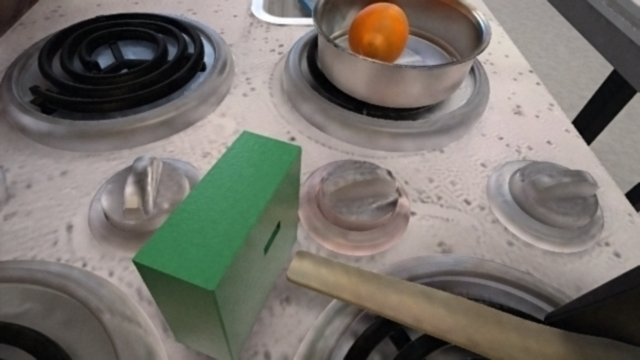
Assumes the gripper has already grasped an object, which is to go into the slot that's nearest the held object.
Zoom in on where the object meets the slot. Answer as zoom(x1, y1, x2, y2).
zoom(160, 100, 420, 360)
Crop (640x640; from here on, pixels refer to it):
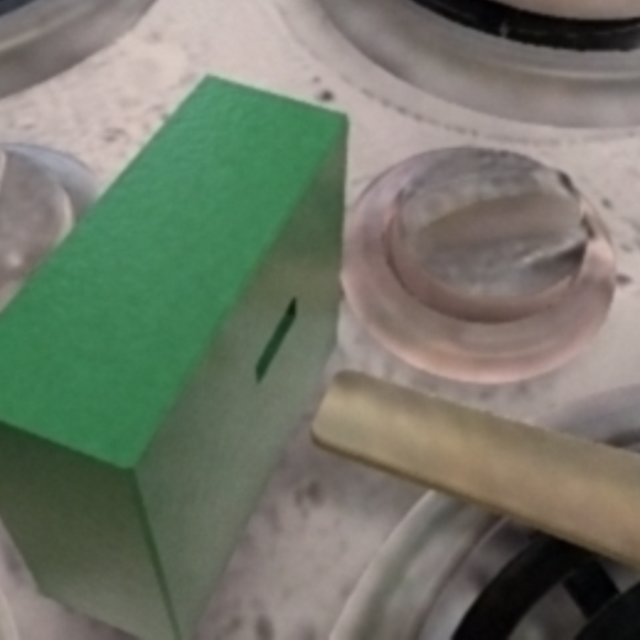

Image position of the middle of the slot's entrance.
(276, 339)

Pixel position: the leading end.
(324, 403)

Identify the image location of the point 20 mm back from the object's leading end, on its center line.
(472, 457)

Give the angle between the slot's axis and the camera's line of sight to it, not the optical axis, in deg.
75

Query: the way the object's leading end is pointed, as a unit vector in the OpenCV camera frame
[-0.94, -0.29, 0.20]

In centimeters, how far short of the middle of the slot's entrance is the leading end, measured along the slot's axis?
0.98 cm

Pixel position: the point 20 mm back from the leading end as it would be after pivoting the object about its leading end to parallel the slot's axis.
(473, 456)

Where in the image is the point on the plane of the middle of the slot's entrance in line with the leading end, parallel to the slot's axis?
(255, 379)

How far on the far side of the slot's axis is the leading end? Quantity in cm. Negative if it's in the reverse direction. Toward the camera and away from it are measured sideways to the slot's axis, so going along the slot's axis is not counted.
-0.33

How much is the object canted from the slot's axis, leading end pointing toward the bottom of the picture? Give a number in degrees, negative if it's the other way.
0

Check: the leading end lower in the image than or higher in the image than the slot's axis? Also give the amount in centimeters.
0.58 cm lower

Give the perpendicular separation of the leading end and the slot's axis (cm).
0.67
